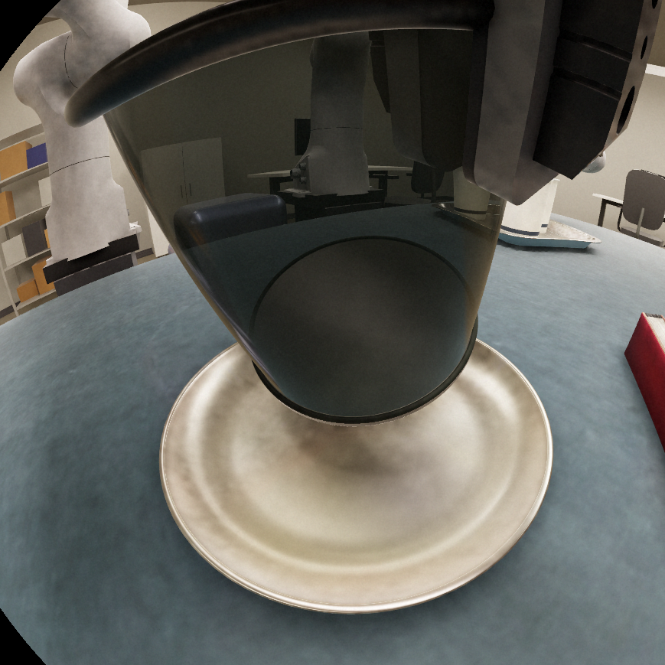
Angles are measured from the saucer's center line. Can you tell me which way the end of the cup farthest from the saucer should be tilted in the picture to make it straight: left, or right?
Right

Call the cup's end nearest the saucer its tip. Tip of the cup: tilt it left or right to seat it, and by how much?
Left by 7.2°

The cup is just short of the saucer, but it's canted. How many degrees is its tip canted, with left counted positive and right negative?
-7.2°

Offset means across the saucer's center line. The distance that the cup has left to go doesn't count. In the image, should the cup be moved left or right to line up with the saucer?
Left

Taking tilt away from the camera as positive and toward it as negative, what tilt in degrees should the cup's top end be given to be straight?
+24.1°

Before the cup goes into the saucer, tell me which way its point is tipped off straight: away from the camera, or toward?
Away

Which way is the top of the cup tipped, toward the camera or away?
toward

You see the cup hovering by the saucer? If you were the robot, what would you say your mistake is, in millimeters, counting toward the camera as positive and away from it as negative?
-21.5 mm
